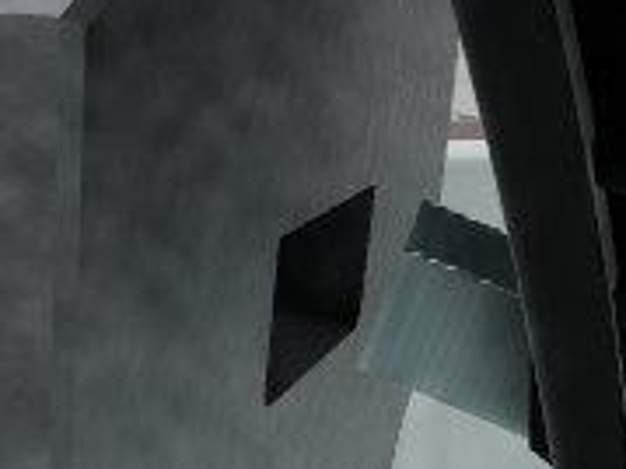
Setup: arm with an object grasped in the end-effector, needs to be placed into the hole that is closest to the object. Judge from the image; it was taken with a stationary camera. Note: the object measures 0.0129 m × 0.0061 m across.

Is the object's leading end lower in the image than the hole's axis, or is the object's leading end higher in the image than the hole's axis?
Higher

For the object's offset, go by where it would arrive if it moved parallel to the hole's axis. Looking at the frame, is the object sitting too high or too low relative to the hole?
Too high

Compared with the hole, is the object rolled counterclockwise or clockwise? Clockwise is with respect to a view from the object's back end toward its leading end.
Clockwise

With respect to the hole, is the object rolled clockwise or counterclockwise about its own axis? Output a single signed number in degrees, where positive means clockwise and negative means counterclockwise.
3

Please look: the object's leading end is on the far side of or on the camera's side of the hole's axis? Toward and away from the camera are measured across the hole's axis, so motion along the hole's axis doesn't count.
Camera's side

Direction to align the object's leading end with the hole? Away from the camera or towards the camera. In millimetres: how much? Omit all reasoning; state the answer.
3.4 mm away

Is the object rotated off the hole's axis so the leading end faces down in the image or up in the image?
Up

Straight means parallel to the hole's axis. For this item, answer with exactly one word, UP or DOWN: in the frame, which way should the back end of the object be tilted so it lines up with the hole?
UP

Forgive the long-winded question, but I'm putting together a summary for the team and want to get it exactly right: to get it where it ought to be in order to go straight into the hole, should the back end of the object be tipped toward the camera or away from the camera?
Toward

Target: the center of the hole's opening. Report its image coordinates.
(324, 287)

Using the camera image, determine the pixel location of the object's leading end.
(392, 277)

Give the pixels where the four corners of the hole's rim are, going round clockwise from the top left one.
(279, 238), (375, 183), (358, 325), (262, 413)

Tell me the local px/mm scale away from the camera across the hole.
5.3

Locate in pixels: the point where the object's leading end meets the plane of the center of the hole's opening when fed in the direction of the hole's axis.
(310, 259)
